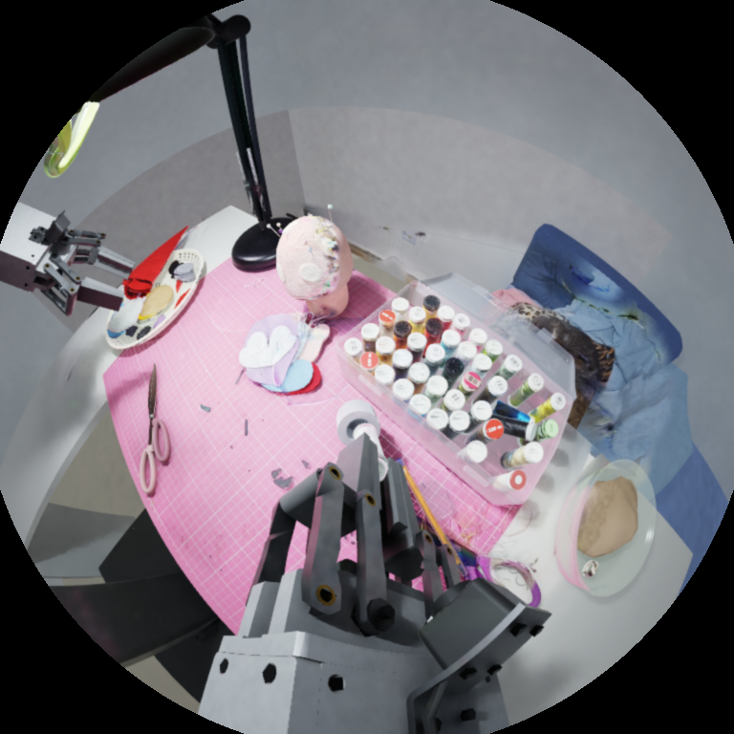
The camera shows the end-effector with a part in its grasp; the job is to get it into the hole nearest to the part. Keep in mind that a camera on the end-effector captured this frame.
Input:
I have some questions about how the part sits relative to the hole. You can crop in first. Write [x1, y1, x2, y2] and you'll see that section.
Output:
[310, 380, 410, 480]
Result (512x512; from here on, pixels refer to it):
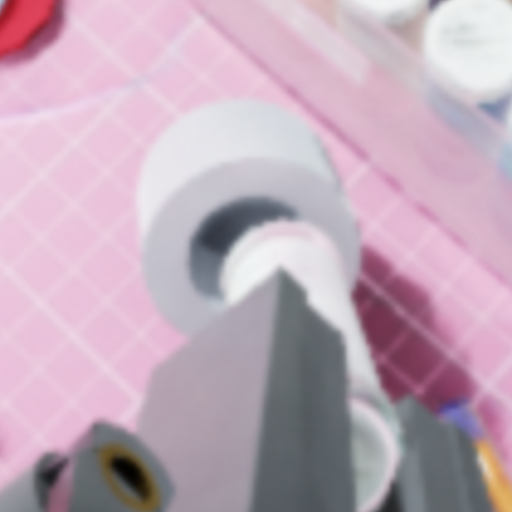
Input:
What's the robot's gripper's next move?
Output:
Tilt the part's back end 4° to the far side, pivoting on its leading end. Shift the part 3.9 mm left. Then push it straight in.
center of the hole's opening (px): x=253, y=259
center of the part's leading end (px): x=283, y=278
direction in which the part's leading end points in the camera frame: [-0.11, -0.14, 0.98]
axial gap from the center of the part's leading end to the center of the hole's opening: 8.3 mm
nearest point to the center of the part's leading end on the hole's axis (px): x=258, y=282
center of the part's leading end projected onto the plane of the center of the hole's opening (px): x=277, y=256
